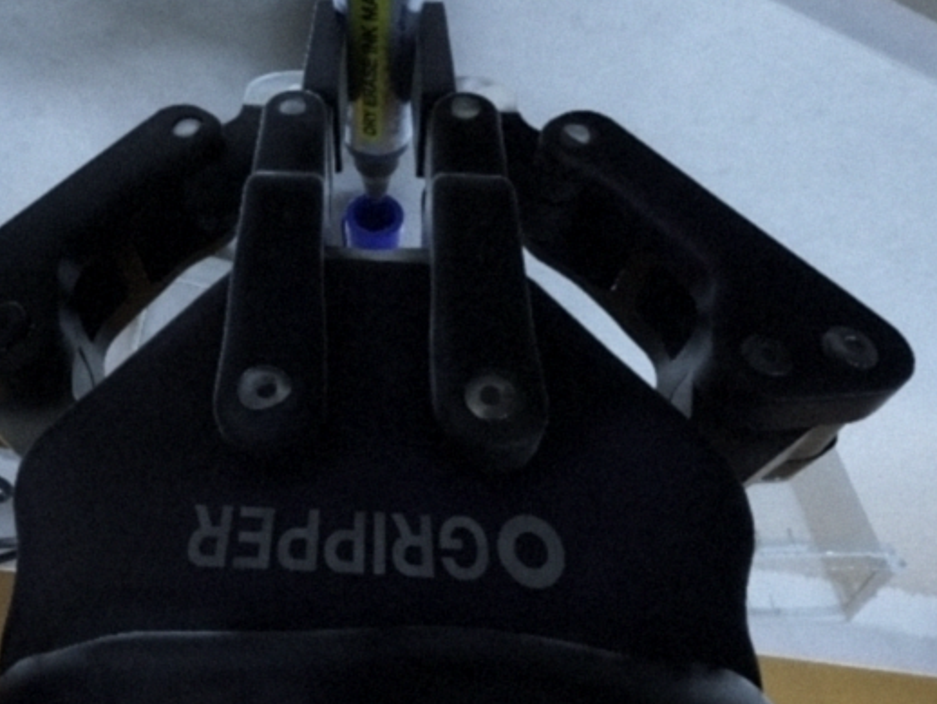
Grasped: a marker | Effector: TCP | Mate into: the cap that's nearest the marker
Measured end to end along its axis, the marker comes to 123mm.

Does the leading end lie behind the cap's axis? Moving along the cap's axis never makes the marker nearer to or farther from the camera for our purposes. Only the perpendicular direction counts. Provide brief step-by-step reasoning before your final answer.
Leading end at (375, 202), cap at (374, 214)
Gap along the axis ≈ 8.0 mm
Pushed straight in, it lands at (375, 218)
Its miss has a component of 4.4 px toward the viewer
Scale that way ≈ 2.53 px/mm
Offset = 4.4 / 2.53 = 1.7 mm
=> No
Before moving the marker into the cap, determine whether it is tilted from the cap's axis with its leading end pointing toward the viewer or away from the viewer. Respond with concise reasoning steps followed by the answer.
Leading end at (375, 202)
50 mm back along its center line: (377, 83)
If it were straight, that would be at (378, 73)
The difference has a component of 9.3 px toward the viewer
At about 2.74 px/mm, that's 9.3 / 2.74 = 3.4 mm
Its rear end leans asin(3.4 / 50) = 4° that way, so its leading end points away from the viewer
=> Away
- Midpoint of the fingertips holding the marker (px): (377, 36)
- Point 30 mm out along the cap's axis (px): (375, 148)
